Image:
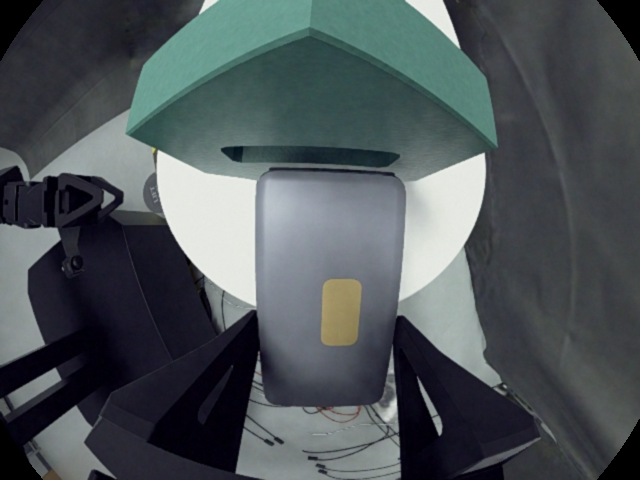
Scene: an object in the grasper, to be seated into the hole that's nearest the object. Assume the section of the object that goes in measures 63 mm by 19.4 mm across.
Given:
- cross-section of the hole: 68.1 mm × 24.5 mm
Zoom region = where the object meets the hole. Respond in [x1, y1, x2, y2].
[150, 90, 520, 460]
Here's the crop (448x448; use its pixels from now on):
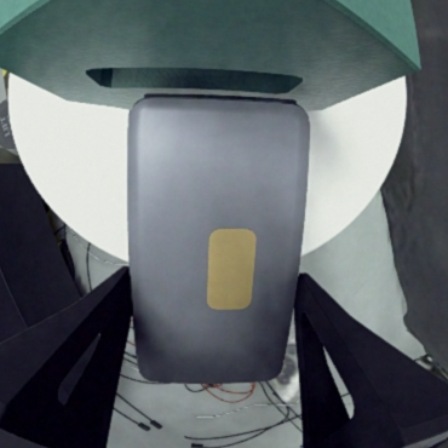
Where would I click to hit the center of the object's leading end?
x=220, y=97
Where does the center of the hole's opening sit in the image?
x=193, y=79
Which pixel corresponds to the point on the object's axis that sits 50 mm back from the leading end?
x=215, y=235
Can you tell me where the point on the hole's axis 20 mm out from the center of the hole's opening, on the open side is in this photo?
x=191, y=140
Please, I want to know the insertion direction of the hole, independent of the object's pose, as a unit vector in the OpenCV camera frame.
[0.04, -1.00, -0.05]
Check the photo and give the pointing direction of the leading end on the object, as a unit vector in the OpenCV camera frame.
[0.03, -0.99, -0.12]
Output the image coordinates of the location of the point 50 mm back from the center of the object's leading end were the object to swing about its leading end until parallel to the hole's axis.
x=214, y=238
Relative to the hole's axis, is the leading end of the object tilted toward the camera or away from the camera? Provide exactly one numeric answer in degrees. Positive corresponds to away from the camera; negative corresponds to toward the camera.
-4
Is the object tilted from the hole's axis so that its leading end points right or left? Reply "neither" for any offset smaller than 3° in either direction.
neither
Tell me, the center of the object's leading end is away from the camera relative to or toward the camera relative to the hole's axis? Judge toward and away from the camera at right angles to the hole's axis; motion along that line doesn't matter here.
Away
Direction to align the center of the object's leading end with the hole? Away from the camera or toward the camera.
Toward
